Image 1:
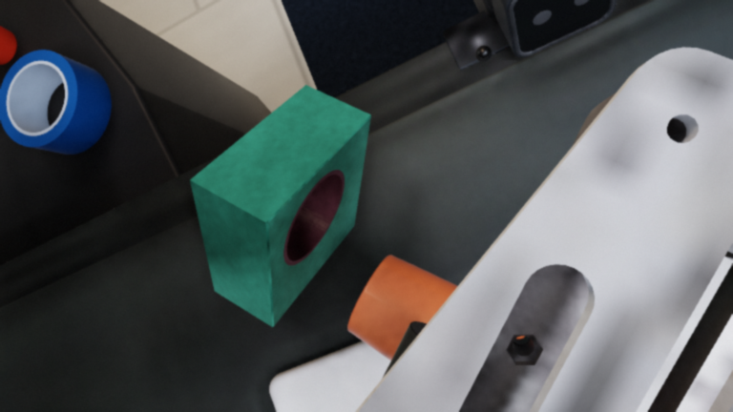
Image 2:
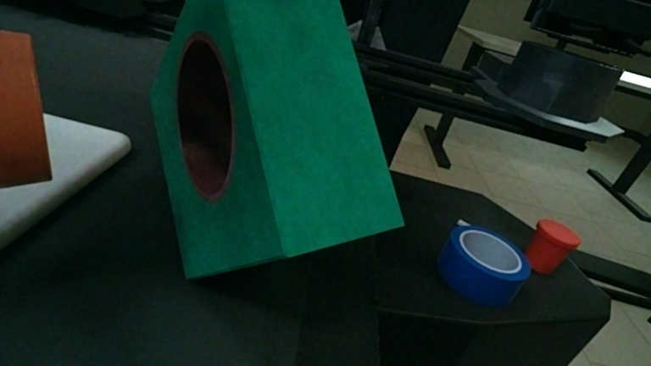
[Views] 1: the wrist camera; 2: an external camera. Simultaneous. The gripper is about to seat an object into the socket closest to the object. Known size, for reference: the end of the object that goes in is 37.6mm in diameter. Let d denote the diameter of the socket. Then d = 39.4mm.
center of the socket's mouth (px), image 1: (316, 218)
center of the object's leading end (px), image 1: (369, 292)
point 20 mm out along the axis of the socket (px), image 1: (358, 240)
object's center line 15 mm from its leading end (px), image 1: (402, 311)
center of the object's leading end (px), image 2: (42, 110)
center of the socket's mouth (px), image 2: (200, 120)
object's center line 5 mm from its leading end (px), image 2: (15, 110)
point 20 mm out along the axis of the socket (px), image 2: (113, 122)
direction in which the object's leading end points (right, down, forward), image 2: [0.81, -0.12, 0.58]
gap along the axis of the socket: 32.5 mm
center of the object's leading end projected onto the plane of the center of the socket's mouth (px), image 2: (180, 109)
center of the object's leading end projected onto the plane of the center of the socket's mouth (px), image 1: (302, 253)
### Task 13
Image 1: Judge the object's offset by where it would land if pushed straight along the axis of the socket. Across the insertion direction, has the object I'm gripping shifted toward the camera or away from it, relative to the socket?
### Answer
It has shifted away from the camera.
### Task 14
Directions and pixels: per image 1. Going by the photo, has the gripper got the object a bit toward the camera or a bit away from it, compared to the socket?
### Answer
A bit away from the camera, 6.9 mm.
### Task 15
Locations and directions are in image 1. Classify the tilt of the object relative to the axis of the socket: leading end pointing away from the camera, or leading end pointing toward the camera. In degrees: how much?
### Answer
0.9° toward
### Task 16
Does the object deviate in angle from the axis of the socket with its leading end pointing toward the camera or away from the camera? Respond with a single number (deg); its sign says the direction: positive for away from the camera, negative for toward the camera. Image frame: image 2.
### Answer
-0.9
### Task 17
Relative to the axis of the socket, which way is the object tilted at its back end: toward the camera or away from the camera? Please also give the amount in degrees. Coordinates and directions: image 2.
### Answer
0.9° away
